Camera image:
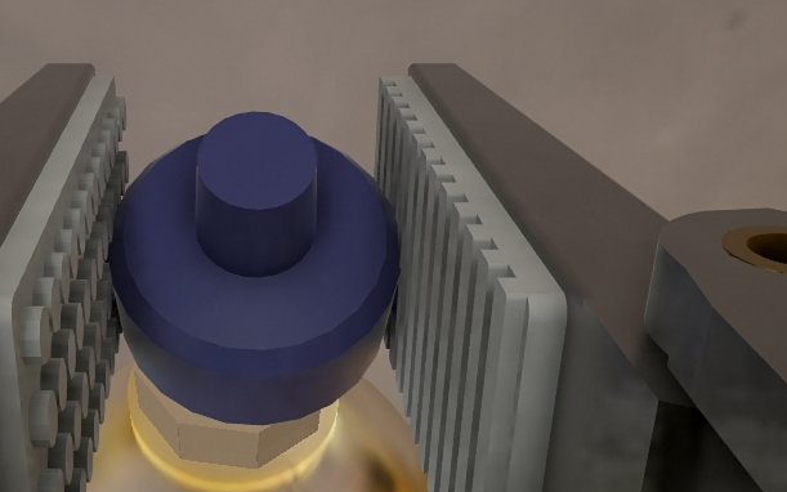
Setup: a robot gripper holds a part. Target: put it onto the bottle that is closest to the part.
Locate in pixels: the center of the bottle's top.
(234, 349)

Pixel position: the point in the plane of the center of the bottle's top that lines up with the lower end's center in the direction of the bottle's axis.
(253, 347)

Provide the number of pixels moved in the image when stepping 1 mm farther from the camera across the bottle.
8.2

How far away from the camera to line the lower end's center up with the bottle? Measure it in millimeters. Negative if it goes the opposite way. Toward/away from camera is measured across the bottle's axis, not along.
-0.2

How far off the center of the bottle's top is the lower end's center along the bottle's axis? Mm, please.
7.3 mm

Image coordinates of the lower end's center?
(254, 301)

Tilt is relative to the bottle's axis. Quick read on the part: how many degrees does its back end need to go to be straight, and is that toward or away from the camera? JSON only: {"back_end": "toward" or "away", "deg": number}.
{"back_end": "away", "deg": 9.8}

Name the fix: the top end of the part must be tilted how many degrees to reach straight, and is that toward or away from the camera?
9.8 degrees away from the camera

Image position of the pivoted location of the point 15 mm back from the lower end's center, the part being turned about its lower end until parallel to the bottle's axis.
(255, 186)

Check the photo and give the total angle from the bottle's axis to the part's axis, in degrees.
9.8
